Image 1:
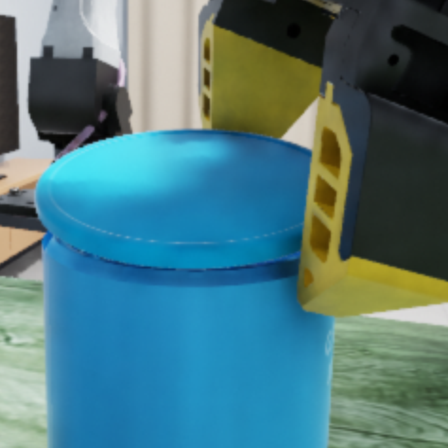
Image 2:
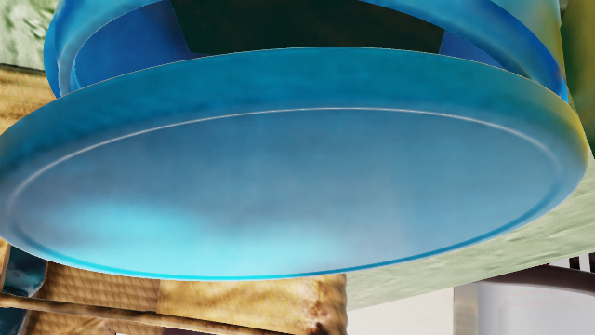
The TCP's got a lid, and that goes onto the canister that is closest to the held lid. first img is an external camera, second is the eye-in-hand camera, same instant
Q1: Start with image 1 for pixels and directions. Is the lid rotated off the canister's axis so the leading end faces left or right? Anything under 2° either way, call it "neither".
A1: neither
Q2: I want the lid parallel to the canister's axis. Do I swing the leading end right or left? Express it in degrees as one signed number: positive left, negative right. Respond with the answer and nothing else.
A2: 1
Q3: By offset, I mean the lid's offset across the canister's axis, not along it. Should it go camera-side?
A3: Yes.
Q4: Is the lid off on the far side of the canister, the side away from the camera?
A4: Yes
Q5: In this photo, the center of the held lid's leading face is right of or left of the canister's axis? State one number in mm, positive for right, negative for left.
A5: 0
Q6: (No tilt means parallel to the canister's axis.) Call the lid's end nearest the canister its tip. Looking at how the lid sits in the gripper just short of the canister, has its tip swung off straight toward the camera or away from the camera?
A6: Its tip has swung 11° away from the camera.
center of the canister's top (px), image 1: [192, 224]
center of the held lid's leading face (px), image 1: [194, 190]
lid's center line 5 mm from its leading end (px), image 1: [194, 176]
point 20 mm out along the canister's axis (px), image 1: [193, 165]
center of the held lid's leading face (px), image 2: [287, 199]
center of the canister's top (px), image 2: [297, 145]
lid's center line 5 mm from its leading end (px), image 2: [289, 225]
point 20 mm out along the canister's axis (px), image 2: [285, 244]
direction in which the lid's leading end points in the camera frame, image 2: [-0.08, -0.93, 0.37]
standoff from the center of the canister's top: 12 mm
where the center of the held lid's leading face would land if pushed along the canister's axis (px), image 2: [295, 143]
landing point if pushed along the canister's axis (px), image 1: [194, 224]
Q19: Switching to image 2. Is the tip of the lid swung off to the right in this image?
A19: No.
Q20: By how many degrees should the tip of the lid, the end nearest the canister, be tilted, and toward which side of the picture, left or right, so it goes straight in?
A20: 11° to the right
